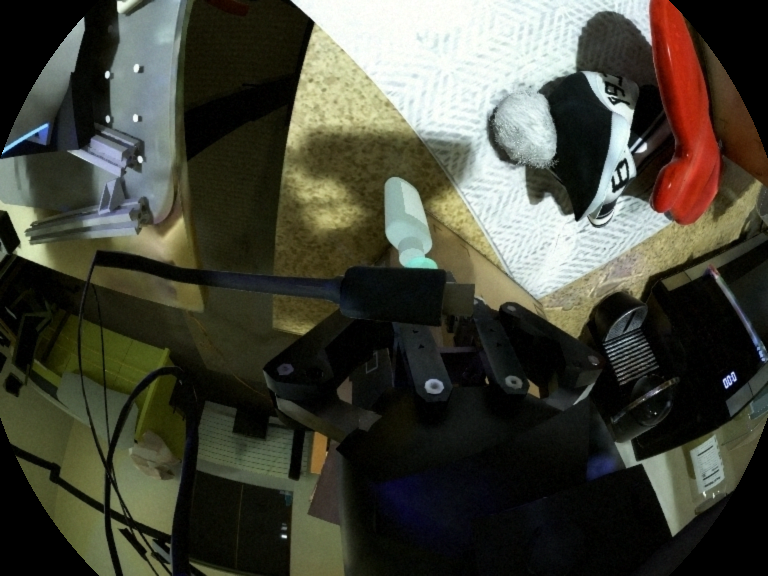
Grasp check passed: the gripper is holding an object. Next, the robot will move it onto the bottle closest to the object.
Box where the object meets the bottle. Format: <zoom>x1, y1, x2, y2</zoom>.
<zoom>350, 210, 450, 310</zoom>
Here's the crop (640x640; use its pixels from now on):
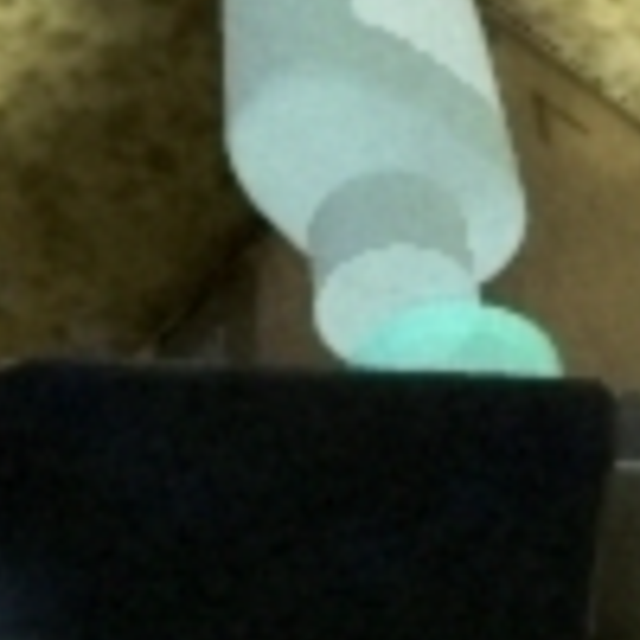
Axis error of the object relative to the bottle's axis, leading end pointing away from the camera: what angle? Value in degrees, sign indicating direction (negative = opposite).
-1
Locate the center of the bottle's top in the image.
(398, 310)
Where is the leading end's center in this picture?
(450, 385)
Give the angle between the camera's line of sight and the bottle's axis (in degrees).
41
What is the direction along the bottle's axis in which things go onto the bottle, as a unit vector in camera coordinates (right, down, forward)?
[-0.01, -0.72, 0.69]
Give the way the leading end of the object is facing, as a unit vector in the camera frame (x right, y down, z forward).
[-0.02, -0.73, 0.68]
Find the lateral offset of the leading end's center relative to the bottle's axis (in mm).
4.3
